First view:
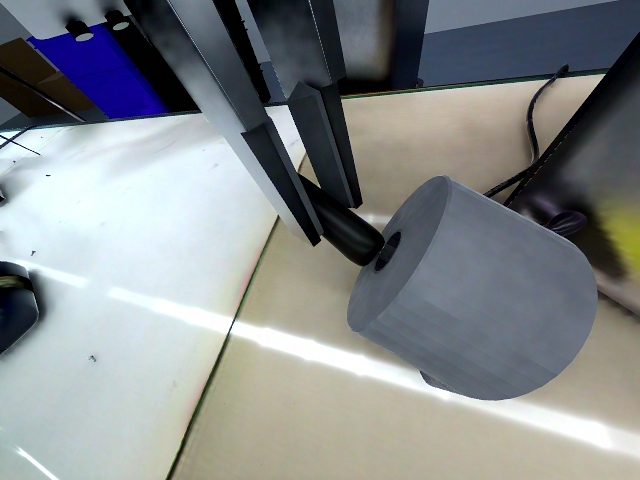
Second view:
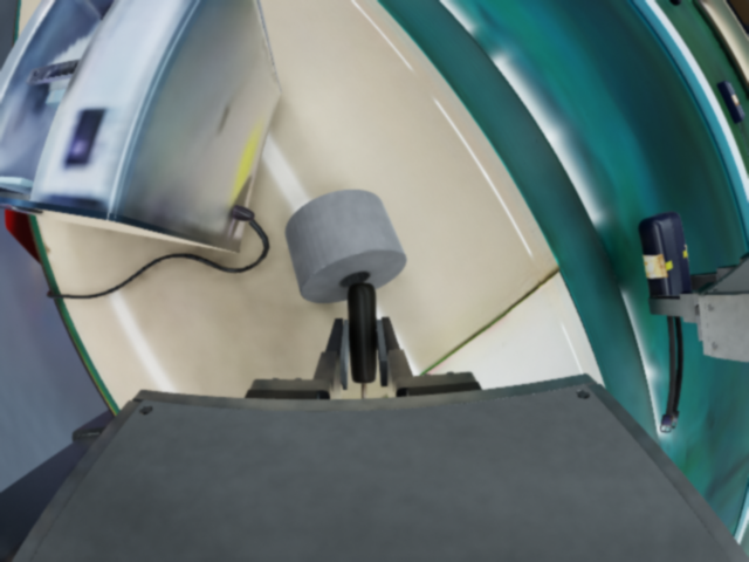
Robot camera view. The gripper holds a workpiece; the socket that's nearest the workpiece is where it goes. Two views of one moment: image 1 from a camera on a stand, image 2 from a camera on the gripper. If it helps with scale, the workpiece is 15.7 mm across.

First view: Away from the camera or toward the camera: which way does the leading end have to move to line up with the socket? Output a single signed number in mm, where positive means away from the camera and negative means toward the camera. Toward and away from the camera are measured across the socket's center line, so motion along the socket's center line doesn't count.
-0.9
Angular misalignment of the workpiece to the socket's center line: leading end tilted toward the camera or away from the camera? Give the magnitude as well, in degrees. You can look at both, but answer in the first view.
Toward, 19°
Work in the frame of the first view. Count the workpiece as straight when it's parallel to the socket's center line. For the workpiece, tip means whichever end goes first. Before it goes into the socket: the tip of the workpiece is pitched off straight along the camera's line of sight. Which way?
Toward the lens
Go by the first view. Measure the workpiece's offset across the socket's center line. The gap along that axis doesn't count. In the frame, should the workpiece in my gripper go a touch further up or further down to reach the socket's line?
up
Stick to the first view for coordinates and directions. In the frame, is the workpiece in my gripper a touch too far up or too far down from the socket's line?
down
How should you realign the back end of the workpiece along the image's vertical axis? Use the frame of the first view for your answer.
Tilt it down
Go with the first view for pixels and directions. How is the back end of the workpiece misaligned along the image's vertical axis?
Tilted up
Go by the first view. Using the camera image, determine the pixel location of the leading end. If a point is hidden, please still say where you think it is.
[375, 255]
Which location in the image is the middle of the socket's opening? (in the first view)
[387, 251]
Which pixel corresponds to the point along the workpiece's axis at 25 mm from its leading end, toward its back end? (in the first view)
[327, 216]
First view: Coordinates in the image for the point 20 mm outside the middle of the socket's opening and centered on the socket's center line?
[339, 224]
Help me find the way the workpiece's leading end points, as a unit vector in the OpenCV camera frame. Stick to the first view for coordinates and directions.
[0.70, 0.62, -0.36]
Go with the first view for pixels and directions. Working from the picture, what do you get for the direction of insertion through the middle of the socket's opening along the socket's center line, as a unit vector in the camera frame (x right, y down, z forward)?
[0.87, 0.49, -0.05]
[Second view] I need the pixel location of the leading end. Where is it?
[361, 283]
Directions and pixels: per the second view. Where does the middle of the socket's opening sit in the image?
[354, 279]
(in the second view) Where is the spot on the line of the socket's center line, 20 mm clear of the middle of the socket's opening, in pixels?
[366, 313]
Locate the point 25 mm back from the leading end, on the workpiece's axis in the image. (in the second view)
[362, 330]
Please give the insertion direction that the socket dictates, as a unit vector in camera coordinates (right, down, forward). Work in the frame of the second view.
[-0.33, -0.88, 0.35]
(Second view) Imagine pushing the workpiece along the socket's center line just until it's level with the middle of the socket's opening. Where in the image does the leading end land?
[359, 279]
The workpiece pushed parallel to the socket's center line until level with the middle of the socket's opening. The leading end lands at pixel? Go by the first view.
[382, 259]
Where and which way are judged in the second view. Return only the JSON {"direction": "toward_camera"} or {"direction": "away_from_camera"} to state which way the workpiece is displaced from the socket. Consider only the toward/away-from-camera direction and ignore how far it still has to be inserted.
{"direction": "away_from_camera"}
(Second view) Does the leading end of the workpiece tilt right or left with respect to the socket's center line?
Right
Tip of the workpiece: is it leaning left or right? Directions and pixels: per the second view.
Right.
